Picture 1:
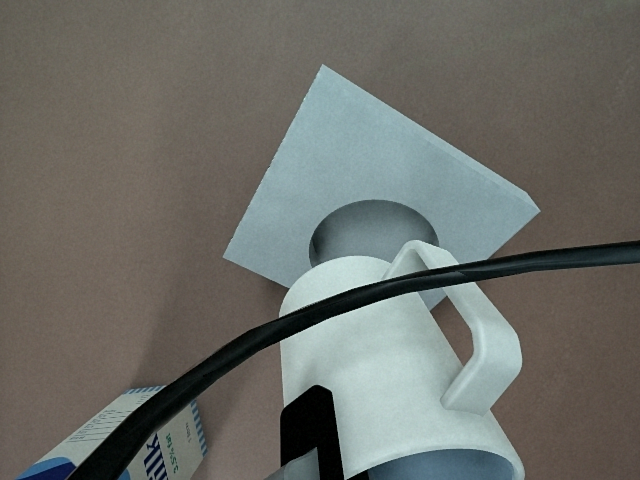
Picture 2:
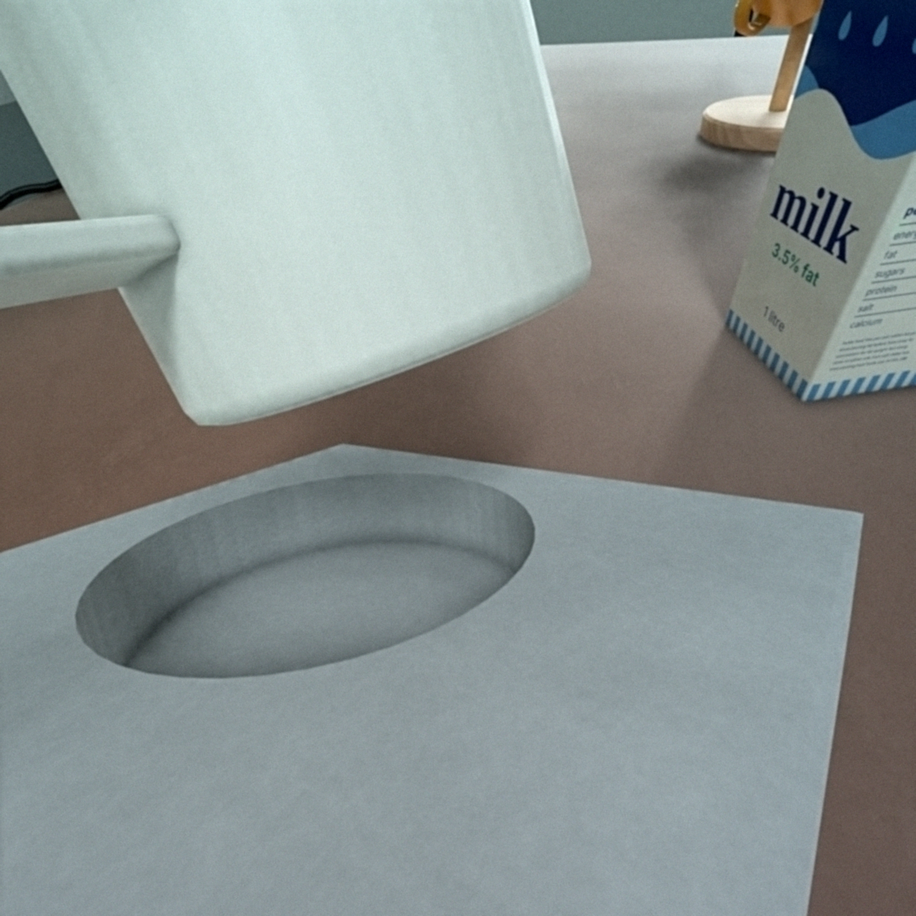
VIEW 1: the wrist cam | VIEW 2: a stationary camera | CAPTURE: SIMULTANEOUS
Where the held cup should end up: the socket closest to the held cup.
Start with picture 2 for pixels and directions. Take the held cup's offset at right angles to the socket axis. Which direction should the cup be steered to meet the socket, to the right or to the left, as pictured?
It should be steered to the left.

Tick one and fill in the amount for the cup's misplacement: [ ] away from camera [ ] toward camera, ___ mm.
Away from camera, 9 mm

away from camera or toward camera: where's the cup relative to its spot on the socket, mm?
away from camera, 9 mm

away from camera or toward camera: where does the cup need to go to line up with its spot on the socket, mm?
toward camera, 9 mm

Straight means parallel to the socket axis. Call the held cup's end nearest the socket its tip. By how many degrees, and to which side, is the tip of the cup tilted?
14° to the right

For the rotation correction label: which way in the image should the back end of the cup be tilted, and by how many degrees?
Right, 14°

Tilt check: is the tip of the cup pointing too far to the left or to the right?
right
